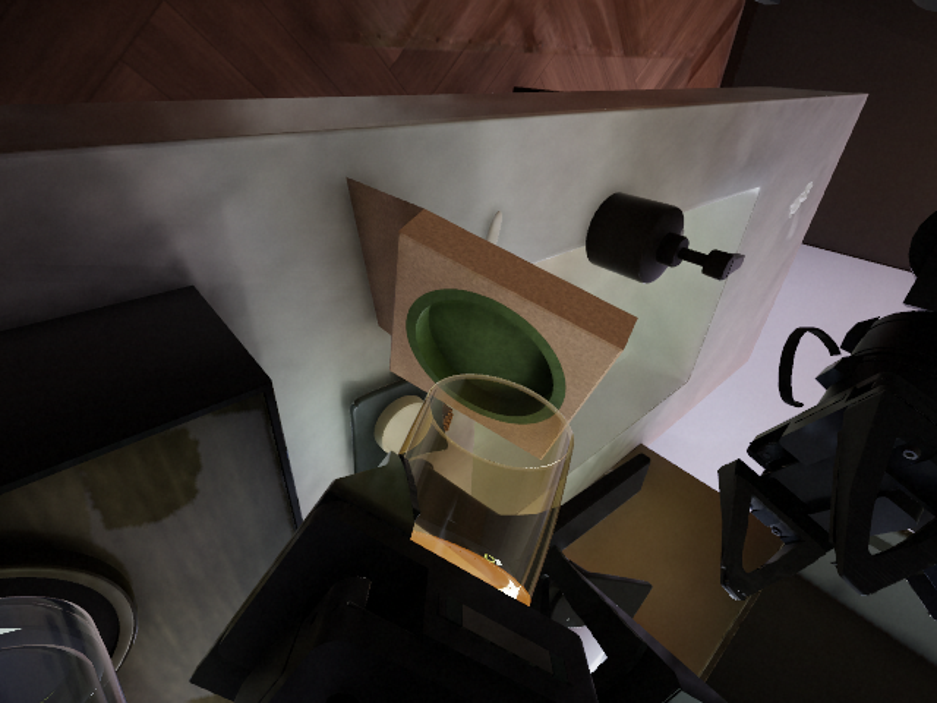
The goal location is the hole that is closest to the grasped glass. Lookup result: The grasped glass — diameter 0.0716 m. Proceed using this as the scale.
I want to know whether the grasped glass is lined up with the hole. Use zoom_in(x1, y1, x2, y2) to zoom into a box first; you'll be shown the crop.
zoom_in(330, 250, 690, 610)
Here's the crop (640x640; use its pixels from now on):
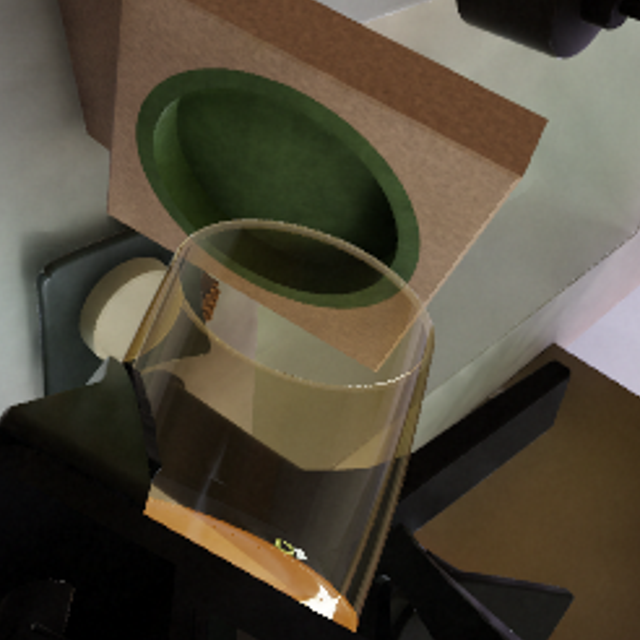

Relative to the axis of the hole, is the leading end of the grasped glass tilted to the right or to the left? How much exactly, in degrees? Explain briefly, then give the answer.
Leading end at (298, 311)
50 mm back along its center line: (233, 489)
If it were straight, that would be at (200, 475)
The difference has a component of 35.1 px to the right
At about 4.48 px/mm, that's 35.1 / 4.48 = 7.8 mm
Its rear end leans asin(7.8 / 50) = 9° that way, so its leading end points to the left
Final answer: 9° left

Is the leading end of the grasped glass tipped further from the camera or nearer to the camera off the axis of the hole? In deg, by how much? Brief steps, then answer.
If it were straight, the grasped glass would be seen about 60° from end-on
It's seen about 58° from end-on
Its rear end leans 60 - 58 = 2° nearer to the camera, so its leading end points further from the camera
Final answer: 2° further

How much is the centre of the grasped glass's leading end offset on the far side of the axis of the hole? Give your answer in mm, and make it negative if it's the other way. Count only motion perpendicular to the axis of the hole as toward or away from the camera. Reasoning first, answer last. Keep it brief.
Leading end at (298, 311), hole at (268, 200)
Gap along the axis ≈ 15.9 mm
Pushed straight in, it lands at (324, 268)
Its miss has a component of 26.7 px further from the camera
Scale that way ≈ 2.11 px/mm
Offset = 26.7 / 2.11 = 12.7 mm
Final answer: +12.7

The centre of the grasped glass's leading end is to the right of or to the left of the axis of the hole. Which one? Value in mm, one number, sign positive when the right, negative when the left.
+22.5

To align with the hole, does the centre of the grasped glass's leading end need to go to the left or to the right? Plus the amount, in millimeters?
22.5 mm left

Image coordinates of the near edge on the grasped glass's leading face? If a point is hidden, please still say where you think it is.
(349, 241)

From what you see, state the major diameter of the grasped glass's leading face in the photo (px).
276

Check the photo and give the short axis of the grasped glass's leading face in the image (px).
148

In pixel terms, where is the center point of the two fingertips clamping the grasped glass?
(245, 463)

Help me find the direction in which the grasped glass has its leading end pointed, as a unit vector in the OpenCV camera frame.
[0.33, -0.70, 0.64]

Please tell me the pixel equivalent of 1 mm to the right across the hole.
3.8

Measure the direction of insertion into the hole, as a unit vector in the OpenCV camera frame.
[0.48, -0.65, 0.59]

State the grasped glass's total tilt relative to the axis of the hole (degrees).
10
